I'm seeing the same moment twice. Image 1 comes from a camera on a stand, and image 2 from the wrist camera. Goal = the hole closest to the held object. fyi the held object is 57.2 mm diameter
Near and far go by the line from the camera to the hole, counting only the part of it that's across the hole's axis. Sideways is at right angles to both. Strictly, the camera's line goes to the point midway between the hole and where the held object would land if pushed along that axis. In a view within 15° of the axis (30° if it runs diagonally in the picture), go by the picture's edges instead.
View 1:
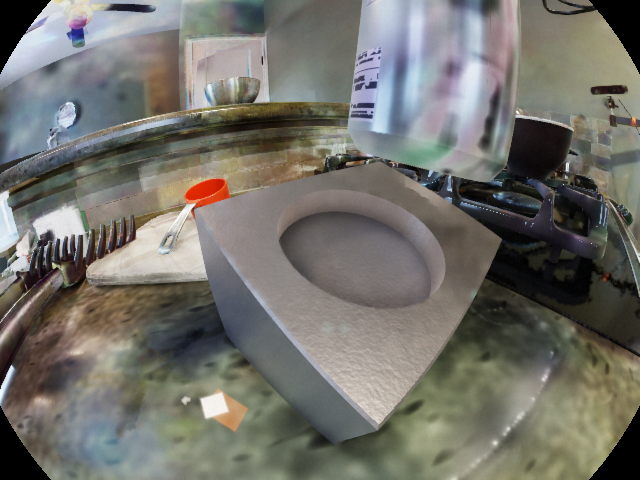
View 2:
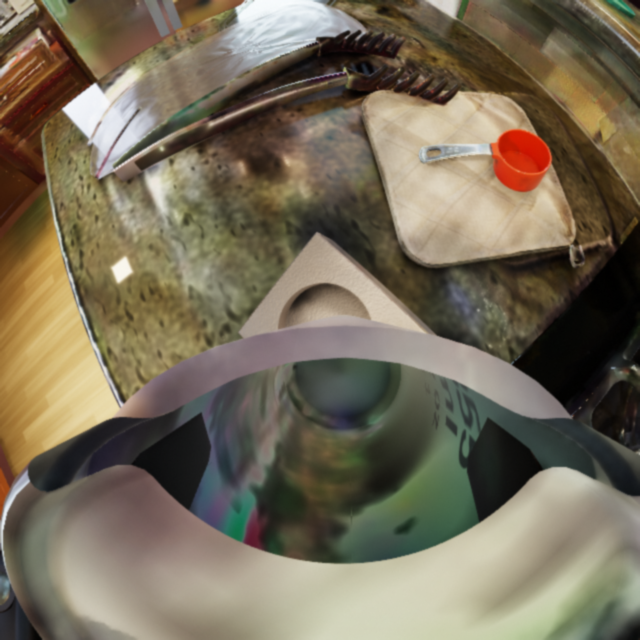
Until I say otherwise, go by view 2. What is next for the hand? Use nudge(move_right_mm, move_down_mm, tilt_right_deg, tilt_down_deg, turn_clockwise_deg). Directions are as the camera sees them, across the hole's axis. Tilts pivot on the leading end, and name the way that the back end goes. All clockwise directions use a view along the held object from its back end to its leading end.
nudge(-17.5, -15.7, -13, 5, 0)
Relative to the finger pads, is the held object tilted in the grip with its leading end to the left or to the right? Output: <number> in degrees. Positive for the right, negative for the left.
0
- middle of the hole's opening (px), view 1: [366, 234]
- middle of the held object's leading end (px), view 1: [423, 162]
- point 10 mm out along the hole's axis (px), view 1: [375, 209]
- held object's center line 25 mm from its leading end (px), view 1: [435, 94]
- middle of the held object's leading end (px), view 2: [342, 371]
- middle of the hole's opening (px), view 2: [323, 333]
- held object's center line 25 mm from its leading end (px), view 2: [342, 381]
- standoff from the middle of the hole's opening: 23.8 mm
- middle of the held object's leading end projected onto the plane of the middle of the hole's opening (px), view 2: [352, 361]
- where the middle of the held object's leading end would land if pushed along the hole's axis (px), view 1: [402, 215]
